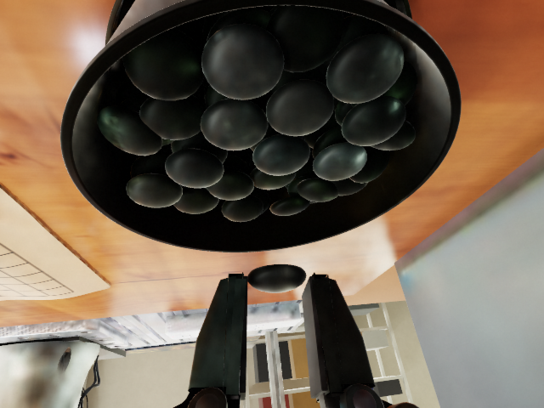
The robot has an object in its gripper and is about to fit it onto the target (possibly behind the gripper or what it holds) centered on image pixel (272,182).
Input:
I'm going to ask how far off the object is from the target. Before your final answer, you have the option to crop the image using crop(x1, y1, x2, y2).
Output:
crop(190, 150, 360, 320)
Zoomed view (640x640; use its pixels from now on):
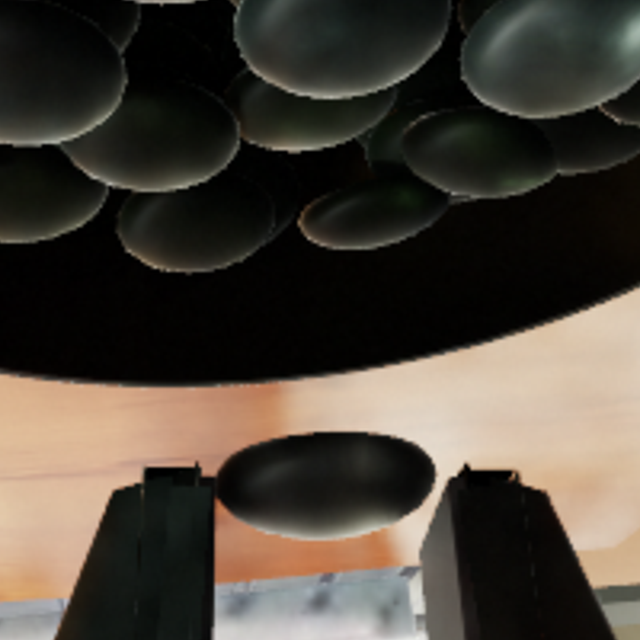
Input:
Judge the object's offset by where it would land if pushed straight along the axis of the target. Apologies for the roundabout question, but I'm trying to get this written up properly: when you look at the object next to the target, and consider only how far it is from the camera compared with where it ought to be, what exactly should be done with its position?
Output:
Move it farther from the camera
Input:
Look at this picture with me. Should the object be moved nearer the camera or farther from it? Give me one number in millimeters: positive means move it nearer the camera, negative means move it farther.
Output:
-2.2 mm
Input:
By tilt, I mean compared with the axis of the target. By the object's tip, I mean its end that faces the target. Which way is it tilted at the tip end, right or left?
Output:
right
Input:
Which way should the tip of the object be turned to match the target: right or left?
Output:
Left
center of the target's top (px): (309, 123)
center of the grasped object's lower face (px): (324, 462)
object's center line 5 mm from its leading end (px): (327, 514)
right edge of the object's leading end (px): (434, 454)
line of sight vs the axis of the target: 56.3°
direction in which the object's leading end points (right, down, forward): [-0.05, -0.87, 0.50]
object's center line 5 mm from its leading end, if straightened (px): (330, 513)
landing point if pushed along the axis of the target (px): (281, 115)
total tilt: 3.6°
